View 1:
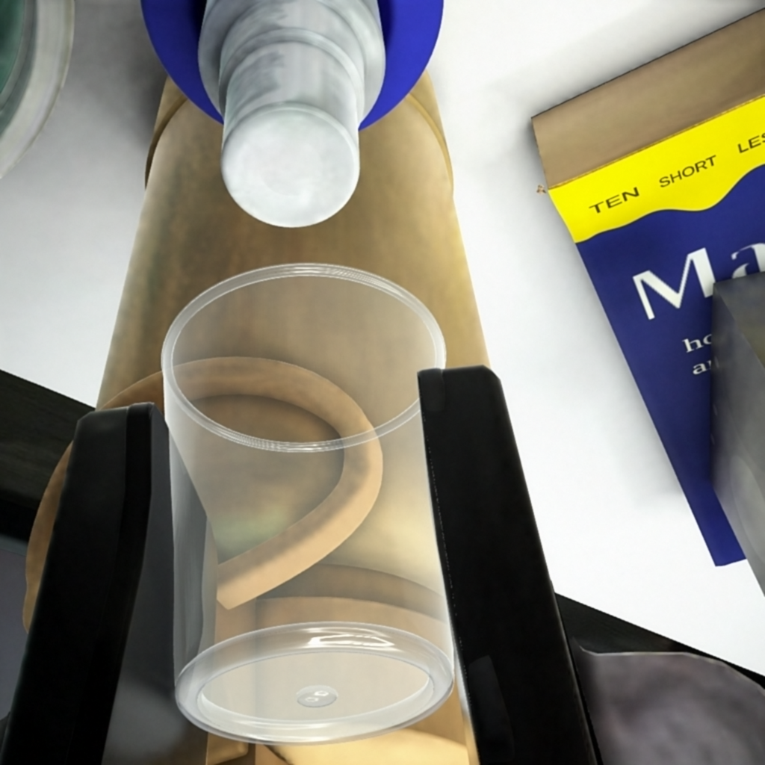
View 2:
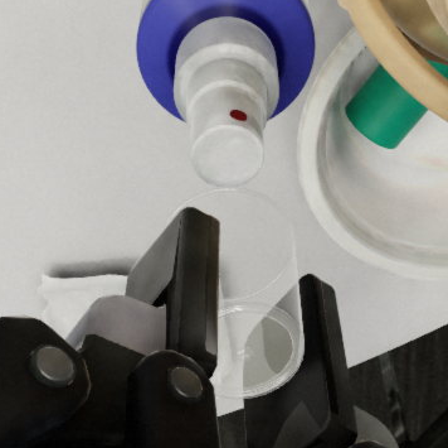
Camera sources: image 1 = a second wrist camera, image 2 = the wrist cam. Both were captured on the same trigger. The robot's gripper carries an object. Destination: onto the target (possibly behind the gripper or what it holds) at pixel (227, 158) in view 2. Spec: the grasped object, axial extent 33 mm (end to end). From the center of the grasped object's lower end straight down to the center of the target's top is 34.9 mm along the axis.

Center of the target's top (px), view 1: [290, 169]
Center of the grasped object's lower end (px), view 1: [305, 364]
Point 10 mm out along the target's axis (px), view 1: [289, 214]
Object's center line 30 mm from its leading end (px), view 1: [315, 659]
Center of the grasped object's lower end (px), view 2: [226, 246]
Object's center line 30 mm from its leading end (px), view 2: [241, 342]
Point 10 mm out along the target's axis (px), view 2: [227, 182]
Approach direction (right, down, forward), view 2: [-0.03, -0.67, 0.75]
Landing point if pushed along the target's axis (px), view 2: [225, 150]
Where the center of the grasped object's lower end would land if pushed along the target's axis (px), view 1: [304, 177]

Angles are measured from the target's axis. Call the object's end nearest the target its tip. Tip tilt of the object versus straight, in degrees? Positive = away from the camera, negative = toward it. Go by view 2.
+6°

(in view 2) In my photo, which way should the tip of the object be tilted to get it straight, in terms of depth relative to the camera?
Toward the camera

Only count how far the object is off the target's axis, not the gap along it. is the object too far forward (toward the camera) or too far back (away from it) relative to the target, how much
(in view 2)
too far forward, 2.0 mm

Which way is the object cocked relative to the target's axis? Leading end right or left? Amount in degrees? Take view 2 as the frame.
Left, 4°

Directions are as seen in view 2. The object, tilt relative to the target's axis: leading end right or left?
Left

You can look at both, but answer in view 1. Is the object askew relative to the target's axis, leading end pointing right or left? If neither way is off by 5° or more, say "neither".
neither

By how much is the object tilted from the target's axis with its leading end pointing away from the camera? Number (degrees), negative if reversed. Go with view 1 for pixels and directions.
-7

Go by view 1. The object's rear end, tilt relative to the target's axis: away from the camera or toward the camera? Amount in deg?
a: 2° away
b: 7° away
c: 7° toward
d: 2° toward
b

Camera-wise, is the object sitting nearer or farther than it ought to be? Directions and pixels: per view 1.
farther
